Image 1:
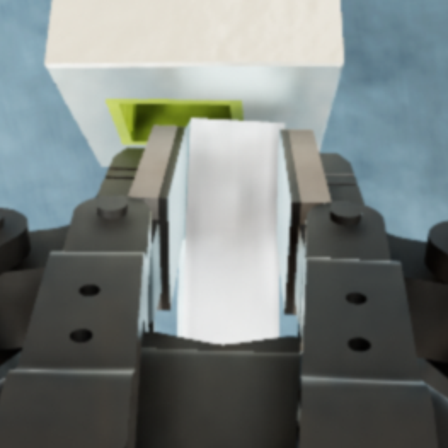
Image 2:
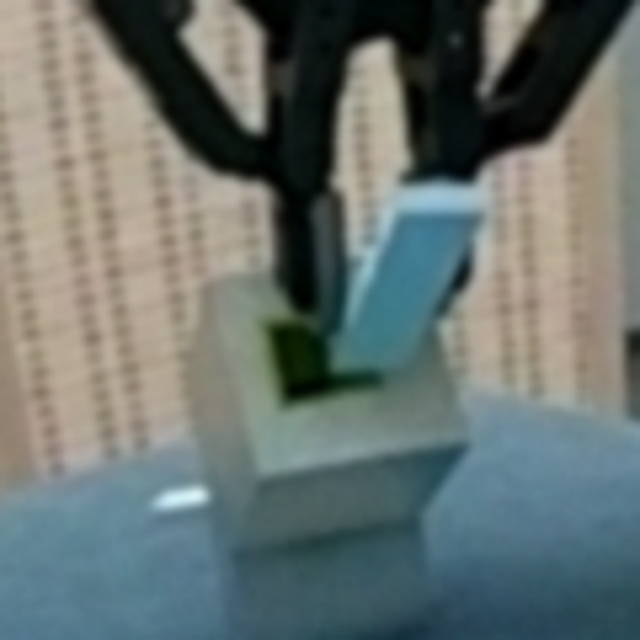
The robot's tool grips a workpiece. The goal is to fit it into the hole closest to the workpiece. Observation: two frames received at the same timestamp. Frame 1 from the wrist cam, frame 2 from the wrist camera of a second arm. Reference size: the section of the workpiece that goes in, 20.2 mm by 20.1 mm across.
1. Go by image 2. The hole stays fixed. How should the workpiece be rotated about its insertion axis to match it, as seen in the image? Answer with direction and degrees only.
counterclockwise 9.4 degrees
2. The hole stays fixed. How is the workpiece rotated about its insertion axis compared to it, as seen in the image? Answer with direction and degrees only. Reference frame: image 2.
clockwise 9.4 degrees
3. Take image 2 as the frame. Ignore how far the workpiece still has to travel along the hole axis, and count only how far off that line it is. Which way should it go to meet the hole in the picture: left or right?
Left
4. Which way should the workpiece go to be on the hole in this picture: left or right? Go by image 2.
left
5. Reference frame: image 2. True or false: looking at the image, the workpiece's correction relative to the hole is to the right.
False
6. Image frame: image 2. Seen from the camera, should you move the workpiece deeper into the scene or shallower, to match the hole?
Shallower
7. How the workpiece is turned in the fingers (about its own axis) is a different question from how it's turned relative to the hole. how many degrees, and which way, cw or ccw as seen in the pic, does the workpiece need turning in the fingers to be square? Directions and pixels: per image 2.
8.7° ccw
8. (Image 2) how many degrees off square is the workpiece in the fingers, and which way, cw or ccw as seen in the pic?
8.7° cw
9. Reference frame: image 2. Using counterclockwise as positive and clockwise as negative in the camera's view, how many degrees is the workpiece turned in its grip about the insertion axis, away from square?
-8.7°
